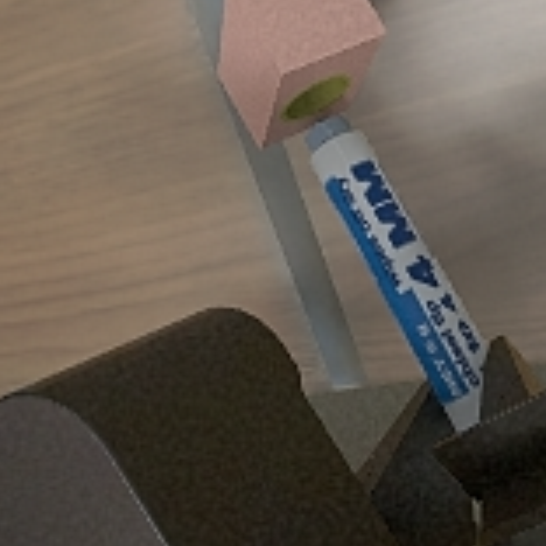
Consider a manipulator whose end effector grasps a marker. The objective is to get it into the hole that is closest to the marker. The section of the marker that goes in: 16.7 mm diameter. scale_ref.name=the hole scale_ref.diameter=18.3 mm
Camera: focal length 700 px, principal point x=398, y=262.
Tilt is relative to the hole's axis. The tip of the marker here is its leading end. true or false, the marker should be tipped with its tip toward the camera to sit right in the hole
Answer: true

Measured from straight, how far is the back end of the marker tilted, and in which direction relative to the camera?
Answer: 5°, toward the camera

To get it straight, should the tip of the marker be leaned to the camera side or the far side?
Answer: Lean it 5° to the camera side.

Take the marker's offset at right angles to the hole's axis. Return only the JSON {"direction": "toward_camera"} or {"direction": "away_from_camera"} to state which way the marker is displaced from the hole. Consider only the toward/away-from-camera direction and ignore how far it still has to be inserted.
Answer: {"direction": "away_from_camera"}
